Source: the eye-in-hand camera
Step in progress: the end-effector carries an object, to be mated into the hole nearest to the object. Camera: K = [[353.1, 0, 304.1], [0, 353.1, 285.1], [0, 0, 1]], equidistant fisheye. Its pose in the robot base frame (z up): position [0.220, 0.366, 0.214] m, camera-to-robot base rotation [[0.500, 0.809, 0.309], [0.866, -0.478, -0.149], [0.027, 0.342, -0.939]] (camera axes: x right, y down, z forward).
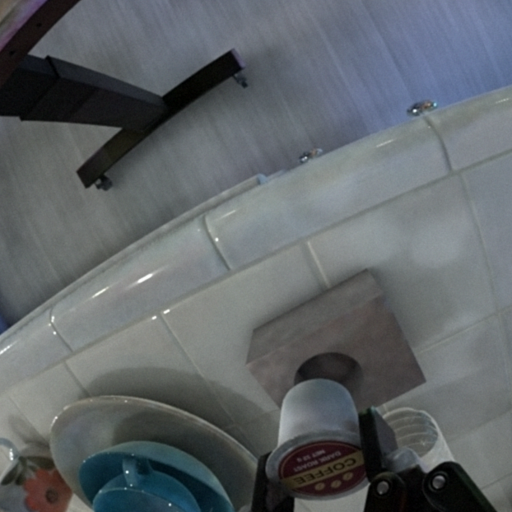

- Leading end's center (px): (317, 404)
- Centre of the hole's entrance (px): (329, 382)
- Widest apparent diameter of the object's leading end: 69 px
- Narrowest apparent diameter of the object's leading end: 51 px
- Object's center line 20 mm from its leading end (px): (320, 431)
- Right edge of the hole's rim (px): (364, 377)
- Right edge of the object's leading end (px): (351, 400)
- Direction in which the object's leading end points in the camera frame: [-0.04, -0.37, 0.93]
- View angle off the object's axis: 41°
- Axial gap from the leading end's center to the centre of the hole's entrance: 20.1 mm
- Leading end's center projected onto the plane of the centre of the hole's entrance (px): (315, 383)
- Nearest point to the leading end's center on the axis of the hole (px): (332, 403)
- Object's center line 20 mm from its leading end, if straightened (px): (319, 430)

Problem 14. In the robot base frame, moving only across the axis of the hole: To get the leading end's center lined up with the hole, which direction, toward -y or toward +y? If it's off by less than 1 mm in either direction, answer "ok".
+y

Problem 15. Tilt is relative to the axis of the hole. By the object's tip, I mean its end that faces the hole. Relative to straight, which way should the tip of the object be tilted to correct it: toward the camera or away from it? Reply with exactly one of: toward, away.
away

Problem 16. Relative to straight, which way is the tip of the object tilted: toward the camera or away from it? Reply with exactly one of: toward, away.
toward

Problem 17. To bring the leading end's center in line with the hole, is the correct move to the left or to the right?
Right

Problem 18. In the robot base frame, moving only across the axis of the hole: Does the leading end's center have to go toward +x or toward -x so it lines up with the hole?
+x

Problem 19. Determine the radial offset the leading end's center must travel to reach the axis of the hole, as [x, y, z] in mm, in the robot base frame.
[3.7, 7.4, 0.0]

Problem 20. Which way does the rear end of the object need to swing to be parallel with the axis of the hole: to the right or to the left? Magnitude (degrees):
1° left

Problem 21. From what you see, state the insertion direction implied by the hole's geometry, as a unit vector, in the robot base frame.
[0.00, 0.00, -1.00]
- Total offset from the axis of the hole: 8.3 mm
